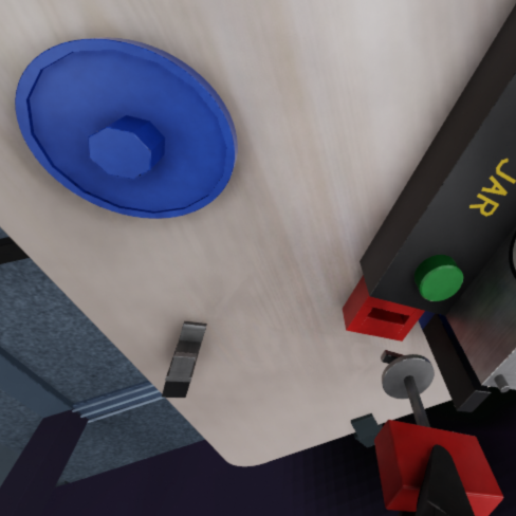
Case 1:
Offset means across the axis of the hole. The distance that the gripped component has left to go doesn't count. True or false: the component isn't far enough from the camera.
True
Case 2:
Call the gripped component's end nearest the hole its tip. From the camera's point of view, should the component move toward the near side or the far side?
Toward the far side.
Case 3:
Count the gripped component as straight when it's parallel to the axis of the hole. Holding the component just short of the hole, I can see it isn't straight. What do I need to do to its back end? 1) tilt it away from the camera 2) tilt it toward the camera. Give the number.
1
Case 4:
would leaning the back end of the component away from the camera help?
yes
